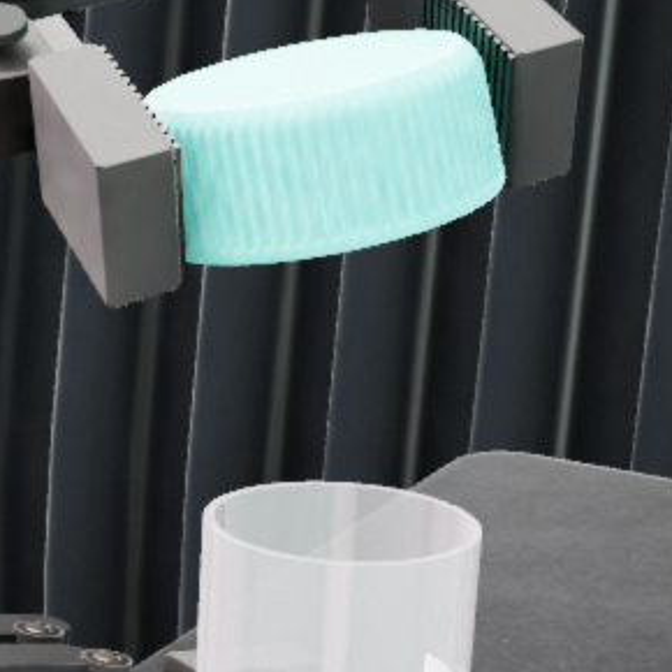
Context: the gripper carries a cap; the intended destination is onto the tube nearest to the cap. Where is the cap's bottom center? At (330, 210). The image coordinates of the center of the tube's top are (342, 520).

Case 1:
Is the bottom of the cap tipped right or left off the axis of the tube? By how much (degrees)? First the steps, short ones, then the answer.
Bottom at (330, 210)
10 mm back along its center line: (311, 108)
If it were straight, that would be at (336, 105)
The difference has a component of 25.2 px left
At about 10.53 px/mm, that's 25.2 / 10.53 = 2.4 mm
Its tail end leans asin(2.4 / 10) = 14° that way, so its bottom points right
Final answer: right, 14°
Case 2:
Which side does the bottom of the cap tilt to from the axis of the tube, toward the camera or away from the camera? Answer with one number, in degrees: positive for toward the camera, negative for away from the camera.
-4
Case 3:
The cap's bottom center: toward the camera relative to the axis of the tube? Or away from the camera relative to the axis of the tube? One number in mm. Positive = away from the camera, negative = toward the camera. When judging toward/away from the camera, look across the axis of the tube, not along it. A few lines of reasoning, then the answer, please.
Bottom at (330, 210), tube at (342, 520)
Gap along the axis ≈ 31.0 mm
Pushed straight on, it lands at (313, 516)
Its miss has a component of 2.3 px away from the camera
Scale that way ≈ 2.99 px/mm
Offset = 2.3 / 2.99 = 0.8 mm
Final answer: +0.8
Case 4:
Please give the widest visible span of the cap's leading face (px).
354 px
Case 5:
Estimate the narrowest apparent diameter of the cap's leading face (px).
82 px
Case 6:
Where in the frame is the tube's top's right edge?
(483, 528)
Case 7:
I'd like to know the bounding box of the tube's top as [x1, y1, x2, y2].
[202, 479, 482, 564]
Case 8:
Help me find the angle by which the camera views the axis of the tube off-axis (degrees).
73°
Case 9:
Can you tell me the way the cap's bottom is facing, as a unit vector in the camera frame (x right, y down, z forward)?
[0.18, 0.92, 0.35]
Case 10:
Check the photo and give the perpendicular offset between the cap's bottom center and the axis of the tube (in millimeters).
3.1 mm
